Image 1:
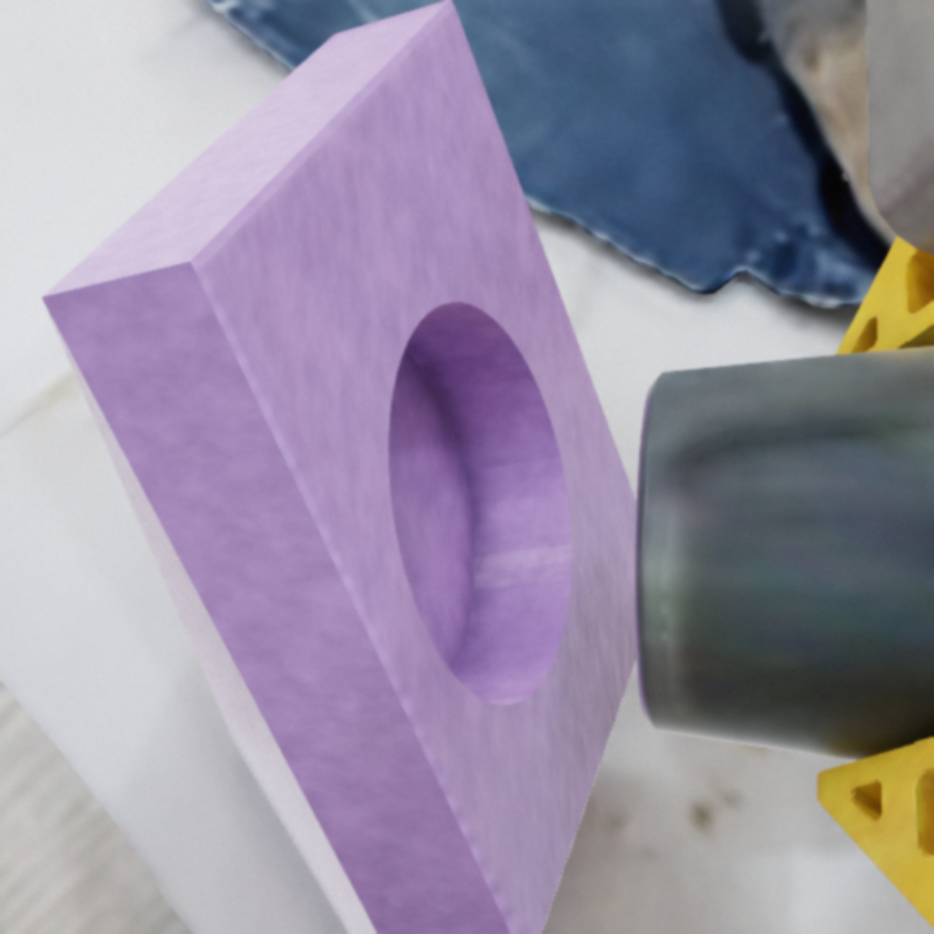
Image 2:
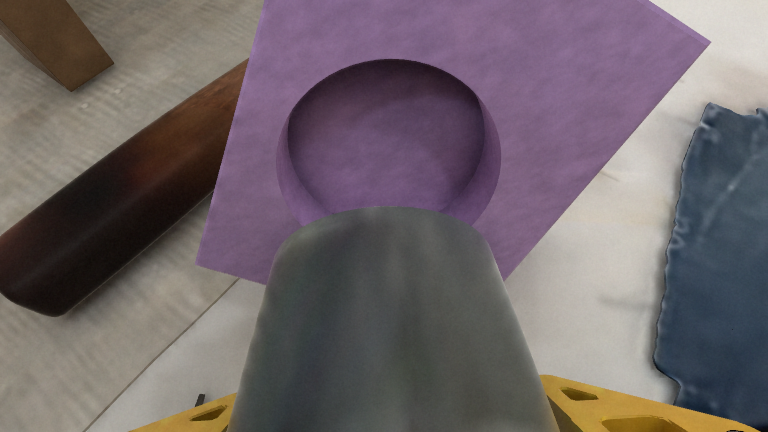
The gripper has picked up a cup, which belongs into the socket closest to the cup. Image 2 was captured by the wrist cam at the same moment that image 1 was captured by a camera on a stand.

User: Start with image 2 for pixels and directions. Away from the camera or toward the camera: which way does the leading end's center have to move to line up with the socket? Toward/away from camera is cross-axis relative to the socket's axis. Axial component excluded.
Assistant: toward
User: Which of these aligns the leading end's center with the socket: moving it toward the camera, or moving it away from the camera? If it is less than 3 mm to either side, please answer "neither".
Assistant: toward
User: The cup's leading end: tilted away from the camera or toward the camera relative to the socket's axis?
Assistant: toward
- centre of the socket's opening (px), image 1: (489, 501)
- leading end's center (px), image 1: (649, 550)
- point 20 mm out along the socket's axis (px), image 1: (619, 482)
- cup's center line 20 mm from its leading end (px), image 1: (790, 553)
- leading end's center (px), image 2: (383, 268)
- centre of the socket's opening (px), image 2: (389, 175)
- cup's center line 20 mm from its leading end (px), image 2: (387, 350)
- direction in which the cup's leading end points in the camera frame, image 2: [-0.04, -0.79, 0.61]
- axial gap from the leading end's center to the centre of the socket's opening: 18.9 mm
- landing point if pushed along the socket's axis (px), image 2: (380, 222)
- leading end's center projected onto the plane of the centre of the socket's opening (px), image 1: (531, 565)
